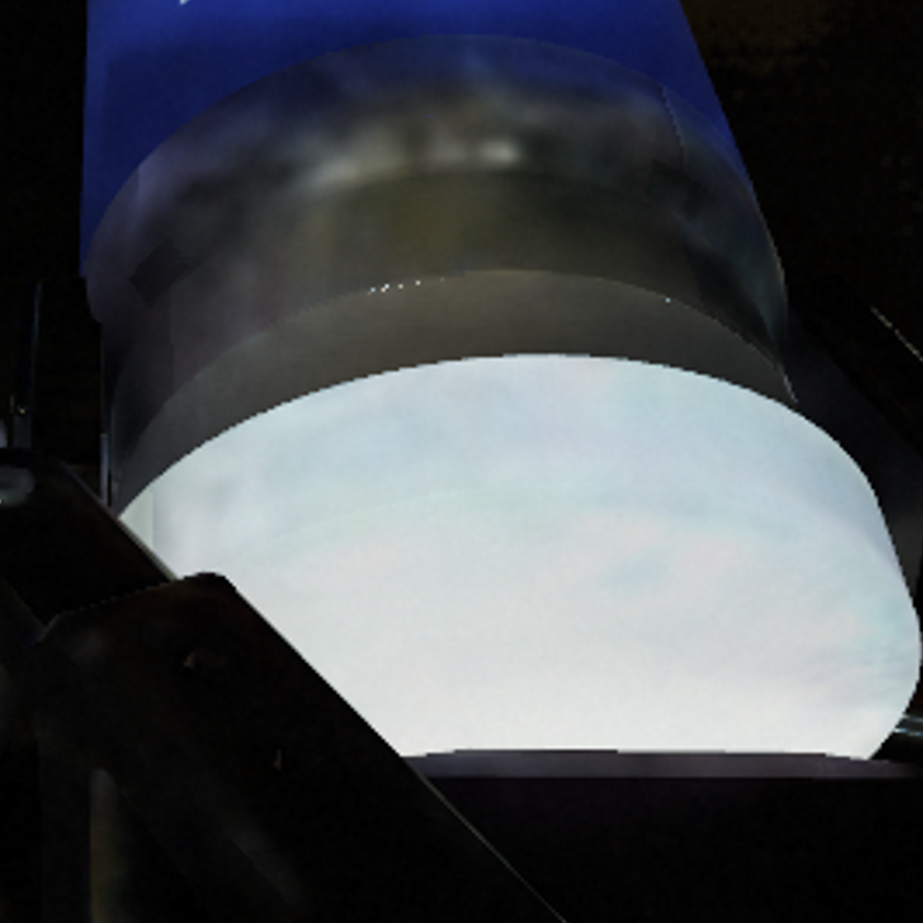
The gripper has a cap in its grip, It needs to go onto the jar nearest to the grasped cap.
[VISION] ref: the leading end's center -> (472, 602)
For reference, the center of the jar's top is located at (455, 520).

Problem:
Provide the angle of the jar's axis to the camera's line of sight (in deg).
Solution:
53
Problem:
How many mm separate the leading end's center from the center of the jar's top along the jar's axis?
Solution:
5.1 mm
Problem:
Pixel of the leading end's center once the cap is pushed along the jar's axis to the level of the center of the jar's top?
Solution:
(462, 553)
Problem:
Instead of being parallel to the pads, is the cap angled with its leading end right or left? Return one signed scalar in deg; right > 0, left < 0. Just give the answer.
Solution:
-1
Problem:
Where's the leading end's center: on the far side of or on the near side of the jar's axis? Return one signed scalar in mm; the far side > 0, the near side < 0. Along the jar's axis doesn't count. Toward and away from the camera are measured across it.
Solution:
4.7
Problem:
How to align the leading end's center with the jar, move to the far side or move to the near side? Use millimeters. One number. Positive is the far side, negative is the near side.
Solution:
-4.7
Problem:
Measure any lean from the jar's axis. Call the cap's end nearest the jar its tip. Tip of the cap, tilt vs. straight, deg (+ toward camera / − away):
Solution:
3°
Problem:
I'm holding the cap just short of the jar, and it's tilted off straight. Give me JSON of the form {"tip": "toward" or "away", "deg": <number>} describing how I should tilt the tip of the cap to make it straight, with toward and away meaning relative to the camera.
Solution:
{"tip": "away", "deg": 3}
